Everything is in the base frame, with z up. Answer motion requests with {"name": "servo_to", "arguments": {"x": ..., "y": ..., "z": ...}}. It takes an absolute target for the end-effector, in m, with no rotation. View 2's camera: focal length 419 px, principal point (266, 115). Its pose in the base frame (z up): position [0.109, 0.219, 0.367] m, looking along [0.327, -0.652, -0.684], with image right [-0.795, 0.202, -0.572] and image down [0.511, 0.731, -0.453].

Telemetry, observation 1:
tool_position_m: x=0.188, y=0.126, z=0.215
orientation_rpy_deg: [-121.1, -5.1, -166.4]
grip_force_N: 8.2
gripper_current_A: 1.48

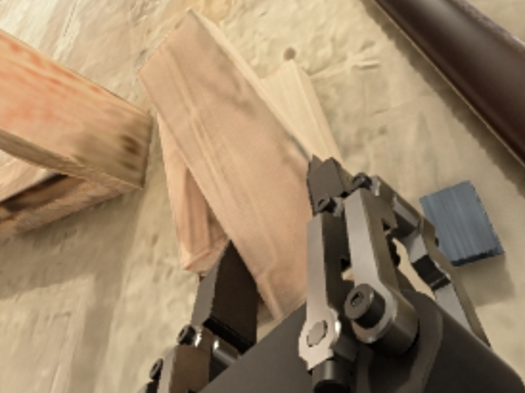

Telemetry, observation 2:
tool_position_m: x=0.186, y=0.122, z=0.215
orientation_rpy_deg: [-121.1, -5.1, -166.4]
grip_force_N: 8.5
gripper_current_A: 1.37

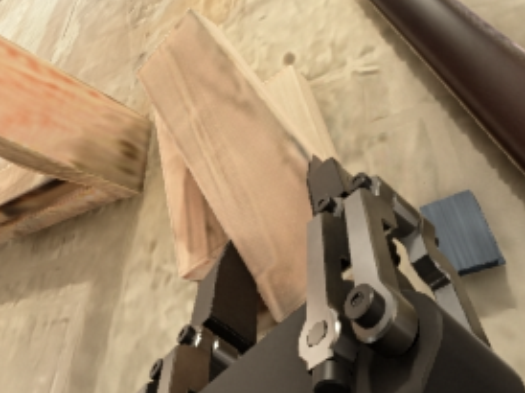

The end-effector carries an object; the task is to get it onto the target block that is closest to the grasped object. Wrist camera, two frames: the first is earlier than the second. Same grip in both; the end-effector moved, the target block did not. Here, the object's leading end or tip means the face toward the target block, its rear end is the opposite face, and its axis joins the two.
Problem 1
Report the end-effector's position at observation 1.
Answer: x=0.188, y=0.126, z=0.215

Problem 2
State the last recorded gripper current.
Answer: 1.37 A

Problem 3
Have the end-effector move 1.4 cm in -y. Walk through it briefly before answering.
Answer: Now at x=0.186, y=0.122, z=0.215
Move by x=0.000, y=-0.014, z=0.000
x: 0.186 + 0.000 = 0.186
y: 0.122 - 0.014 = 0.108
z: 0.215 + 0.000 = 0.215
Answer: {"name": "servo_to", "arguments": {"x": 0.186, "y": 0.108, "z": 0.215}}
